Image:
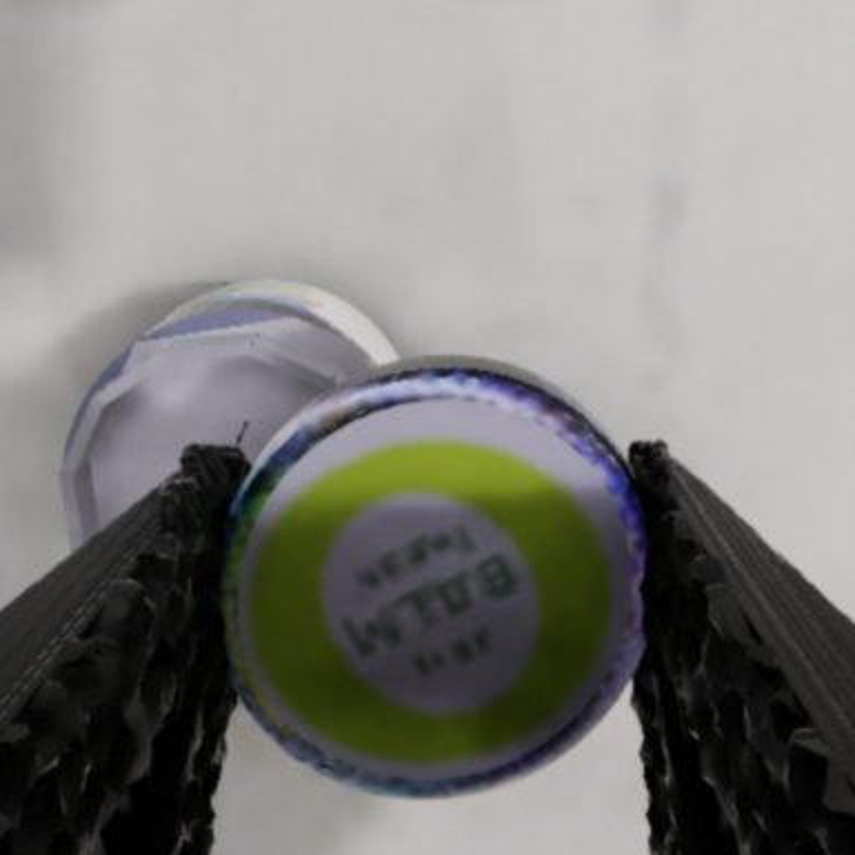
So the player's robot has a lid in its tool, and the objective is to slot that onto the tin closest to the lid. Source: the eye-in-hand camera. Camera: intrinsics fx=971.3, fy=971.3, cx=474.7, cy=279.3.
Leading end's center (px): (436, 564)
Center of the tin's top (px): (226, 501)
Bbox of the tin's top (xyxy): [62, 343, 389, 648]
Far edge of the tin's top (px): (192, 648)
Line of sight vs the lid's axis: 23 degrees
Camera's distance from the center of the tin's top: 11.0 cm
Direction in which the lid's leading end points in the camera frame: [-0.02, -0.12, 0.99]
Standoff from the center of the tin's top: 11.4 mm
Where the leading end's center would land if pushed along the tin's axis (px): (436, 514)
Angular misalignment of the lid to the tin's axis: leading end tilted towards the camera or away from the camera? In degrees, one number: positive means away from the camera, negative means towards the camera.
4
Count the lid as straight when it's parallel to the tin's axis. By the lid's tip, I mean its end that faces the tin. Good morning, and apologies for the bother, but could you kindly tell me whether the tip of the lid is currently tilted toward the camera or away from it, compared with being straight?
Away
